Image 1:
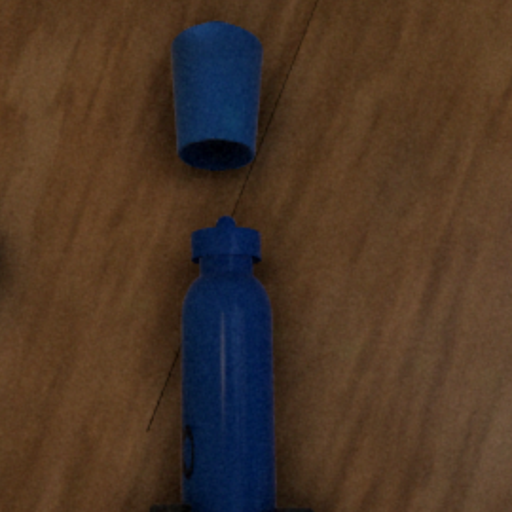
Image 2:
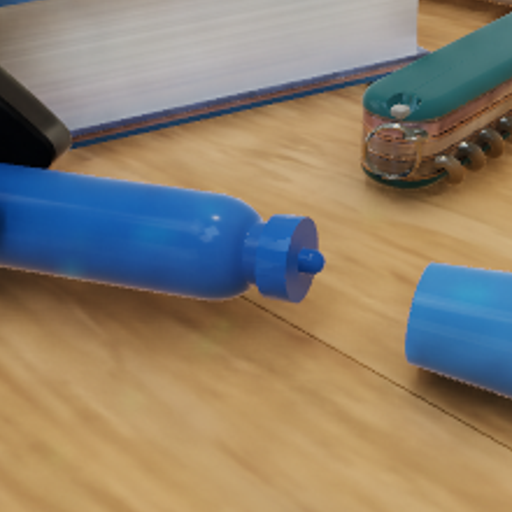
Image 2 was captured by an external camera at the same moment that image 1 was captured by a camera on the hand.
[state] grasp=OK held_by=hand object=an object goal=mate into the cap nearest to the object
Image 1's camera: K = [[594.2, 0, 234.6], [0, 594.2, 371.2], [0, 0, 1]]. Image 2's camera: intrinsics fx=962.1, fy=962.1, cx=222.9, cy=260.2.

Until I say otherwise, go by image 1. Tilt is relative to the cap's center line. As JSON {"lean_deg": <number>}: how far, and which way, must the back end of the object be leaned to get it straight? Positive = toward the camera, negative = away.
{"lean_deg": 4}
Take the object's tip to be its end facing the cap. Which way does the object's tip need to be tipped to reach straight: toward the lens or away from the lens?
Away from the lens, by 4°.
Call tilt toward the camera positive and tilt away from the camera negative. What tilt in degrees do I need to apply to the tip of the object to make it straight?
-4°
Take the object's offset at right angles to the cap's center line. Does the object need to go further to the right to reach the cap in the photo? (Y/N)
N
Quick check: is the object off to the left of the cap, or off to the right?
It's off to the right.
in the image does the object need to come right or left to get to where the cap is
left
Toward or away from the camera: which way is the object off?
Toward the camera
